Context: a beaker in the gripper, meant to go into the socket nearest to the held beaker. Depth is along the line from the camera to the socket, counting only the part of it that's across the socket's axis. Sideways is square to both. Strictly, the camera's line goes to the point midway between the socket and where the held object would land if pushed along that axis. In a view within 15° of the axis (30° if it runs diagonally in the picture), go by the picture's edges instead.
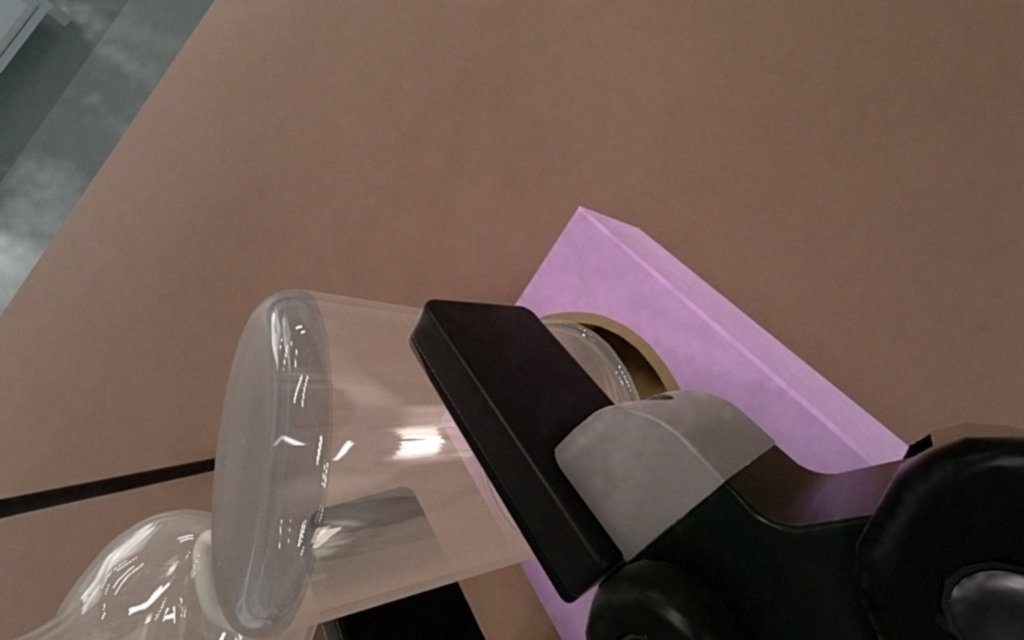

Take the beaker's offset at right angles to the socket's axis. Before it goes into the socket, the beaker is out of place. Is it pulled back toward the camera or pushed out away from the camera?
Pulled back

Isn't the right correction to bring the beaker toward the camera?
No

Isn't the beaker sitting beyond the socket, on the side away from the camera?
No

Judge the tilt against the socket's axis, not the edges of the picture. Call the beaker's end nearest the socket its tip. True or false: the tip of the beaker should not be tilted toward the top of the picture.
False

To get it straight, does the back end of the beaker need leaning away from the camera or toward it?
Toward the camera
